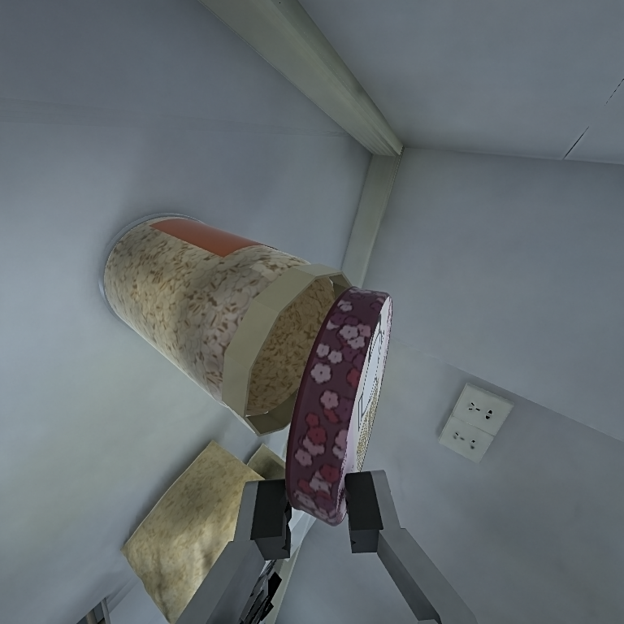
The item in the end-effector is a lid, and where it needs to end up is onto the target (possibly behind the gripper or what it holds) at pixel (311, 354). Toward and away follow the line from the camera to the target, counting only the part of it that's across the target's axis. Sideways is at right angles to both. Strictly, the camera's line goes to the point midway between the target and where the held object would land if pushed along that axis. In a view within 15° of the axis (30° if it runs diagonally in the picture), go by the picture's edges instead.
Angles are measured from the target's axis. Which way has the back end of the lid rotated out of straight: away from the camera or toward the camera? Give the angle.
Away from the camera, 2.3°
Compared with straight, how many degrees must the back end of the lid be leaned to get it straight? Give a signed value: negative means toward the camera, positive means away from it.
-2.3°
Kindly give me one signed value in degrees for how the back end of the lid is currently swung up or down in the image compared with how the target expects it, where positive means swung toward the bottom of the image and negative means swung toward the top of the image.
-13.6°
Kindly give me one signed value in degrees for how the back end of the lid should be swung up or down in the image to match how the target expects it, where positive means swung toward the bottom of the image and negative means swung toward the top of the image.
+13.6°
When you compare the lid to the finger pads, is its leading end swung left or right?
left
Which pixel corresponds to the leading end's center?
(335, 387)
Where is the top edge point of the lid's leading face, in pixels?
(359, 295)
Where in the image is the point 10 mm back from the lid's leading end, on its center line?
(354, 393)
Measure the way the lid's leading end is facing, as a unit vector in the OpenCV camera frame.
[-0.91, -0.18, 0.38]
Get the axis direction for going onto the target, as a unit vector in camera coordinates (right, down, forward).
[-0.80, -0.37, 0.47]
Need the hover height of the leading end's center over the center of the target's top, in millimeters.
20
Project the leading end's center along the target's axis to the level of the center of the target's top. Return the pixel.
(304, 368)
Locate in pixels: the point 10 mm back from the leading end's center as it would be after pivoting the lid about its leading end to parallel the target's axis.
(352, 397)
